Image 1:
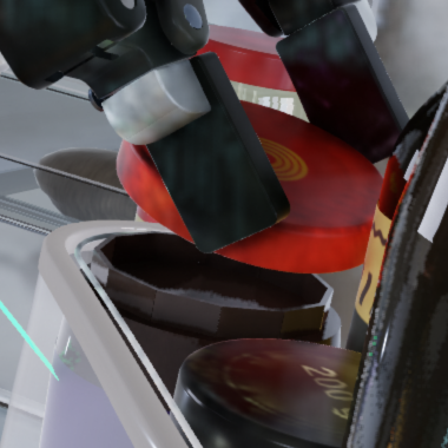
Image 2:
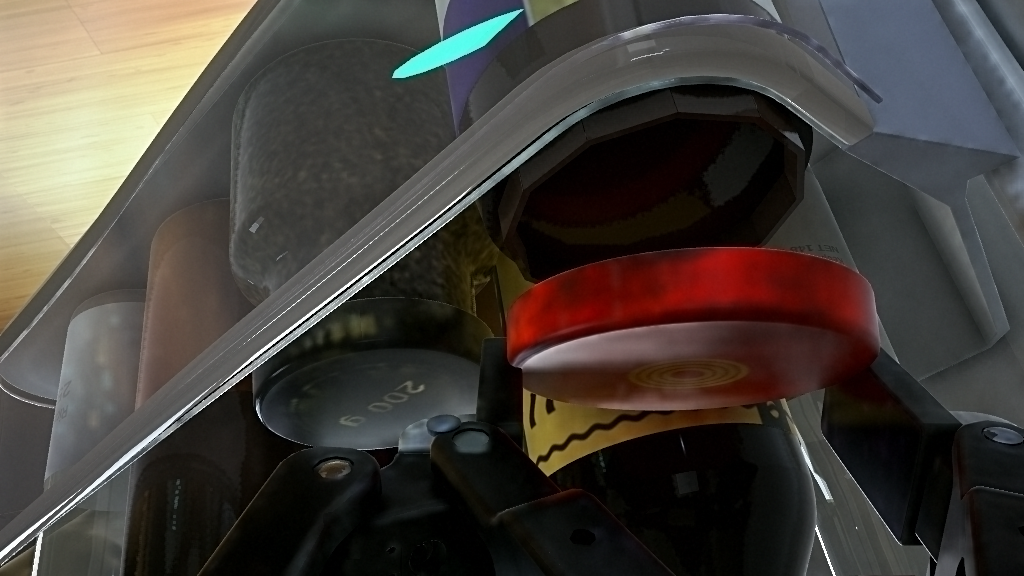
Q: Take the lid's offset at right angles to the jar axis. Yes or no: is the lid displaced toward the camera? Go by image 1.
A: Yes
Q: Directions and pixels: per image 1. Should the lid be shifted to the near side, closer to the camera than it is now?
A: No
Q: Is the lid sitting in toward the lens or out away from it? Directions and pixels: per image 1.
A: in
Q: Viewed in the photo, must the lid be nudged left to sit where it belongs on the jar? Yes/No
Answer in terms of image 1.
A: Yes
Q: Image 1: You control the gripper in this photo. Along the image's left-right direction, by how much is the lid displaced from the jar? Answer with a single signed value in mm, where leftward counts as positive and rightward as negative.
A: -4.3 mm
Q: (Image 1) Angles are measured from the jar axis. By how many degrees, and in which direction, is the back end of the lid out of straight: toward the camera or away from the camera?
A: 12.7°, toward the camera
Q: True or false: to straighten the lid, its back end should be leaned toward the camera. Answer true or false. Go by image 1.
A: false
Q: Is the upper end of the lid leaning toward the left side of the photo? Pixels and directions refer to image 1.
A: No
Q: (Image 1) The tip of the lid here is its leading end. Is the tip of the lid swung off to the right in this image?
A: No.
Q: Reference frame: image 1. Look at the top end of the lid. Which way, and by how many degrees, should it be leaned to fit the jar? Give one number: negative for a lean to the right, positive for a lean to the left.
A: +5.9°
